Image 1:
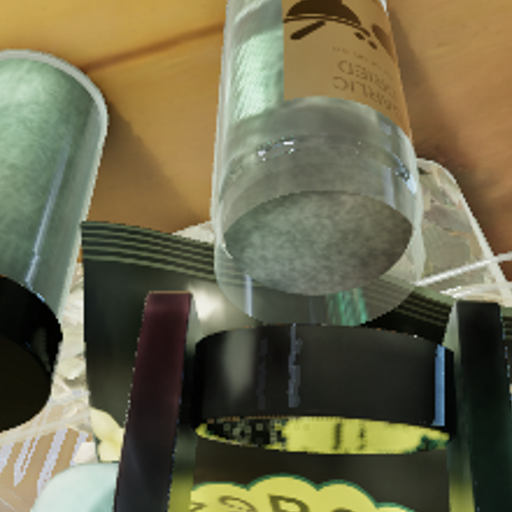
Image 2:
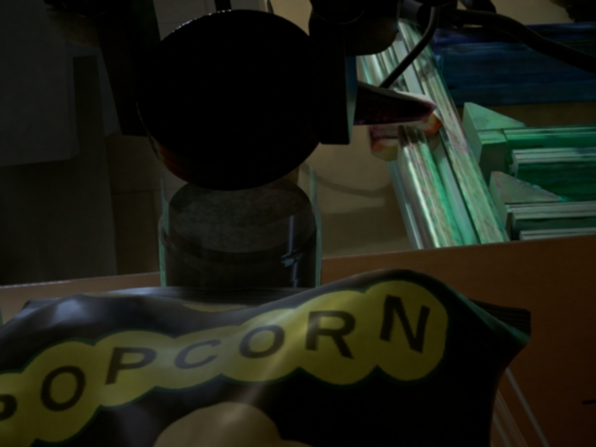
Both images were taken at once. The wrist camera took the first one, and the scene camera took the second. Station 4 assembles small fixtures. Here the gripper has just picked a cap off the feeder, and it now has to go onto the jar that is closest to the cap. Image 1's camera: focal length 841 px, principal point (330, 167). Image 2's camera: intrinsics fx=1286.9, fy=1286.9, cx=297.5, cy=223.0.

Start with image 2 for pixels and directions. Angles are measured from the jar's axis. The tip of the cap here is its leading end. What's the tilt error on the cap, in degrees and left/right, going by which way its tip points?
9° right

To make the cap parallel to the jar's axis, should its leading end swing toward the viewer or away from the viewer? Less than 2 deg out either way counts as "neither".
toward

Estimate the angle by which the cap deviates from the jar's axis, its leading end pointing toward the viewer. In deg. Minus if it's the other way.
-22

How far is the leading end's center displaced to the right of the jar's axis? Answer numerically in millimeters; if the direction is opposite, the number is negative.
+0.1
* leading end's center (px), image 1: (326, 357)
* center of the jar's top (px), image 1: (318, 233)
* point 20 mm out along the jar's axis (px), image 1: (322, 316)
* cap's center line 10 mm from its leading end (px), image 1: (323, 418)
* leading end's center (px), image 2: (238, 113)
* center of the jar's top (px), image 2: (239, 209)
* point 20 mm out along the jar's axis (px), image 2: (238, 142)
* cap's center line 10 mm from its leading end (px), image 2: (231, 88)
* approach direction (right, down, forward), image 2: [-0.01, 0.81, 0.58]
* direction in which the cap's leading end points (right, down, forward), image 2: [0.13, 0.53, 0.84]
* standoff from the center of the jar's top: 28.3 mm
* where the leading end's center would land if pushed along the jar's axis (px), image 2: (240, 210)
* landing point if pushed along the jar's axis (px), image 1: (319, 235)

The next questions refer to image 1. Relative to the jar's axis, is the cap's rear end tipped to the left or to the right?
left

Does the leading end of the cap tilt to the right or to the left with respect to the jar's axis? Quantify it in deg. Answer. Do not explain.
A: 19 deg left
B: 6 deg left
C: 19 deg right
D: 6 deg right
D
